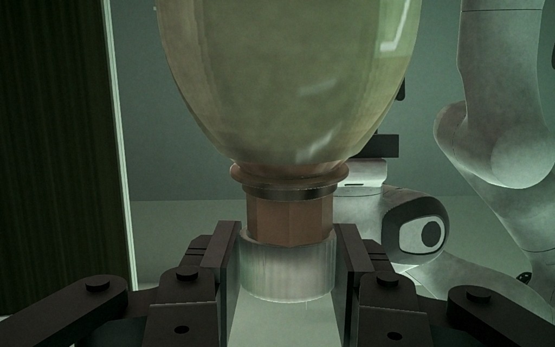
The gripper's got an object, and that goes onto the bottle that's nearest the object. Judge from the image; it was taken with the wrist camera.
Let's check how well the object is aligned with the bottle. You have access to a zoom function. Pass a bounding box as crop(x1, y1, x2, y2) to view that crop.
crop(210, 187, 370, 347)
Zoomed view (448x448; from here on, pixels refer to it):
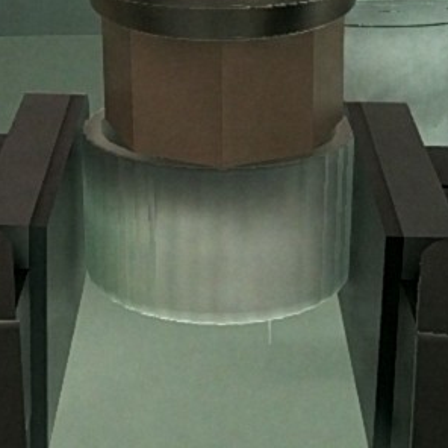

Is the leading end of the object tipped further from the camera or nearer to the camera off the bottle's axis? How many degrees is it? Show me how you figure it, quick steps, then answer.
Leading end at [218, 125]
10 mm back along its center line: [218, 216]
If it were straight, that would be at [219, 212]
The difference has a component of 4.5 px nearer to the camera
At about 4.22 px/mm, that's 4.5 / 4.22 = 1.1 mm
Its tail end leans asin(1.1 / 10) = 6° that way, so its leading end points further from the camera
=> 6° further

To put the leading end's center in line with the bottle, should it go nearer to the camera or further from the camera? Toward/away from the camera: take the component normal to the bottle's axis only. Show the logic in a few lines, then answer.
Leading end at [218, 125], bottle at [224, 118]
Gap along the axis ≈ 3.5 mm
Pushed straight on, it lands at [218, 93]
Its miss has a component of 24.9 px further from the camera
Scale that way ≈ 3.68 px/mm
Offset = 24.9 / 3.68 = 6.8 mm
=> Nearer

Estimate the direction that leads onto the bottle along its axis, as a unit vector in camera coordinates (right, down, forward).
[-0.01, -0.96, -0.28]

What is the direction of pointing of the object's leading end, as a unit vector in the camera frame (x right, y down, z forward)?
[0.00, -0.99, -0.17]
